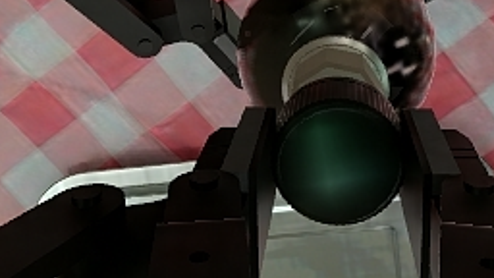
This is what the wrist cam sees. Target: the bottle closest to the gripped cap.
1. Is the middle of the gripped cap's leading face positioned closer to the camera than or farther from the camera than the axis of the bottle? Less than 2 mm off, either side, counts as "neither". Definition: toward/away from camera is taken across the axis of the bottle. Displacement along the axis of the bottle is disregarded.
farther

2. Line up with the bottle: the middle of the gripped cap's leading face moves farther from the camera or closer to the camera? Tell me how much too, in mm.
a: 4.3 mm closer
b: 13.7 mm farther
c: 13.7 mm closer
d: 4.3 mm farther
a

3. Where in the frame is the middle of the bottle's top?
(335, 108)

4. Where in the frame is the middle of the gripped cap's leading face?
(337, 135)

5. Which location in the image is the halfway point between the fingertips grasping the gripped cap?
(337, 158)

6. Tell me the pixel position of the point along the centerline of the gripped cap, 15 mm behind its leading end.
(338, 161)

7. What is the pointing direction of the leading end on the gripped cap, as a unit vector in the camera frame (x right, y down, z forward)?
[0.05, -0.20, 0.98]

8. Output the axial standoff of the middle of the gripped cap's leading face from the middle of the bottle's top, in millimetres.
6.4 mm
